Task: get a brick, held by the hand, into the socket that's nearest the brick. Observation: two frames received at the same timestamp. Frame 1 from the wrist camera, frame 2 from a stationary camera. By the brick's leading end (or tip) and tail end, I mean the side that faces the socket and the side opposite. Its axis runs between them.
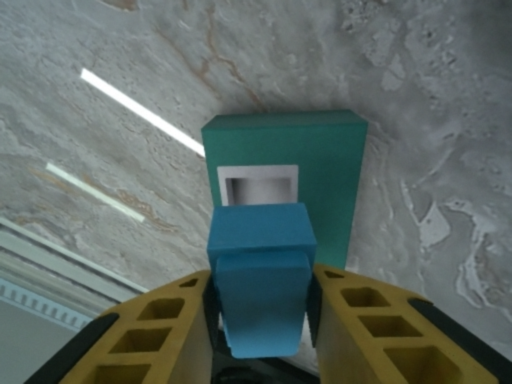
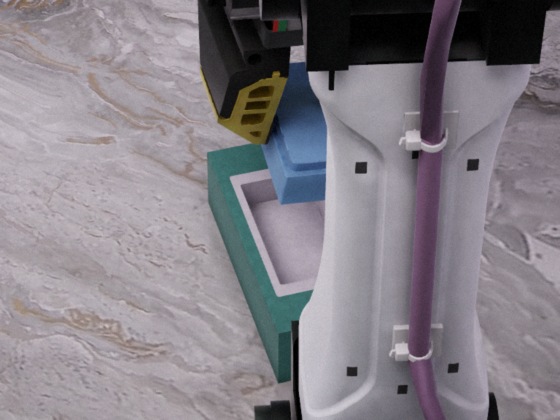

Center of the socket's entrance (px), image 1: (260, 229)
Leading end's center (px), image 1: (260, 263)
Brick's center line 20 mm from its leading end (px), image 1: (263, 309)
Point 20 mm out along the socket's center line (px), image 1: (258, 252)
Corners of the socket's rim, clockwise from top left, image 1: (224, 178), (291, 176), (290, 270), (236, 269)
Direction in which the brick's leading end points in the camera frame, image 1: [-0.03, -0.58, 0.81]
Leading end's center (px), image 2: (296, 147)
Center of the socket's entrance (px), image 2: (296, 226)
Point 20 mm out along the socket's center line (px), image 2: (296, 195)
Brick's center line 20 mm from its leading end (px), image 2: (303, 117)
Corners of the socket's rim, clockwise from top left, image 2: (239, 184), (311, 170), (354, 269), (280, 285)
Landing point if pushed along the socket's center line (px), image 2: (295, 207)
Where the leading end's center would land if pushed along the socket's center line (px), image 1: (265, 212)
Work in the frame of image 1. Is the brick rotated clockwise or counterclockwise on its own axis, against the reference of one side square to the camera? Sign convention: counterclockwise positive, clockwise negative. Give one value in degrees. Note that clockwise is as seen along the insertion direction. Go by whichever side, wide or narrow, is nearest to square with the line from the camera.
-1.1
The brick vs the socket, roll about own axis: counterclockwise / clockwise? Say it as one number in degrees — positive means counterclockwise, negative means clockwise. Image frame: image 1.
-1.8
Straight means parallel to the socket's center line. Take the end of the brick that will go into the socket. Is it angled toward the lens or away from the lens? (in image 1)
Toward the lens
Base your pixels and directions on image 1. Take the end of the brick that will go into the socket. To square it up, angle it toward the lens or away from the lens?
Away from the lens
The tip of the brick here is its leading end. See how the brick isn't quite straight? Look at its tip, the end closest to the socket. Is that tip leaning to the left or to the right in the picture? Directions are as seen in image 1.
Left
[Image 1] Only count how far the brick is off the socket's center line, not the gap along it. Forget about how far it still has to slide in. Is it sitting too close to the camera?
Yes
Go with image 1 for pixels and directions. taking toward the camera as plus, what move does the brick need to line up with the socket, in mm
-11.8 mm
